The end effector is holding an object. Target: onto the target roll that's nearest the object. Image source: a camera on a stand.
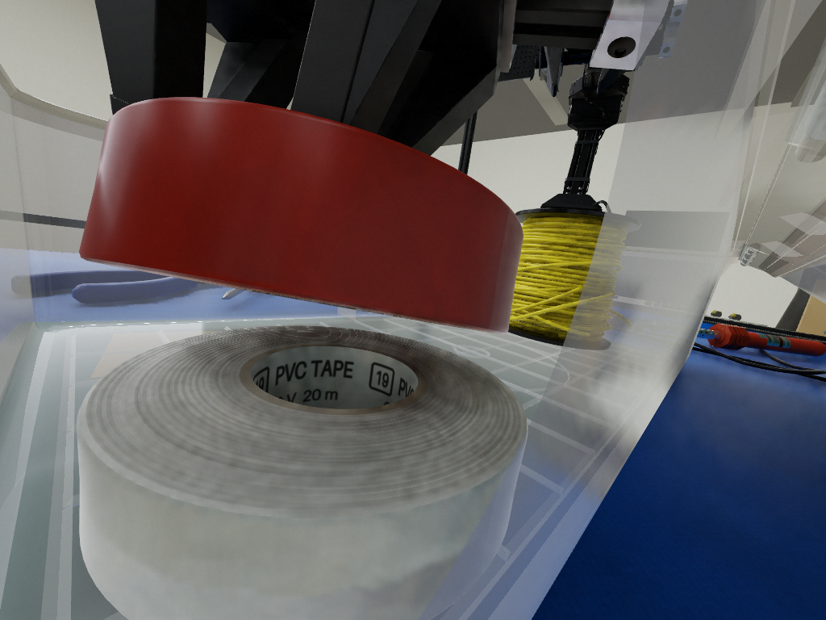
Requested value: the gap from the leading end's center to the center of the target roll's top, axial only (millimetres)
12.3

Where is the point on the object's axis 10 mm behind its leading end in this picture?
[336, 257]

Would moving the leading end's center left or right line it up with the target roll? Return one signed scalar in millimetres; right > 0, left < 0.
+3.7

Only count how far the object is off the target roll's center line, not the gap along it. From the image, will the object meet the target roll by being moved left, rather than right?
No

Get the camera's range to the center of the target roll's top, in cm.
6.7 cm

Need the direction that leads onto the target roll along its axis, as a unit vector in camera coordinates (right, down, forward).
[-0.14, 0.98, 0.16]

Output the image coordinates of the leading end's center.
[327, 304]

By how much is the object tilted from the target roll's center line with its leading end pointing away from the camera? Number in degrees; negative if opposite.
-11

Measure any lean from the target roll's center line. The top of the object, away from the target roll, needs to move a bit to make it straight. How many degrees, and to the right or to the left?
4° to the left

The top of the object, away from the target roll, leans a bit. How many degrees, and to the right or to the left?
4° to the right

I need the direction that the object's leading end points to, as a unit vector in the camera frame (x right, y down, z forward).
[-0.17, 0.98, -0.03]

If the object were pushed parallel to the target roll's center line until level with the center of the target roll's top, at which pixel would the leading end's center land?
[321, 360]

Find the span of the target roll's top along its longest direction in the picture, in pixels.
454

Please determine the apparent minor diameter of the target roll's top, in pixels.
192

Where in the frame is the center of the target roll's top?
[339, 370]

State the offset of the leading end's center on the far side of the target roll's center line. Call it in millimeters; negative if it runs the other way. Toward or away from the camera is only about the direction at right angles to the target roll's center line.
+5.0

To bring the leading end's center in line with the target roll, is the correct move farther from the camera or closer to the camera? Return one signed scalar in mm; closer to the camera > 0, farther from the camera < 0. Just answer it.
+5.0

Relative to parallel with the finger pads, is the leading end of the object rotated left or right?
right
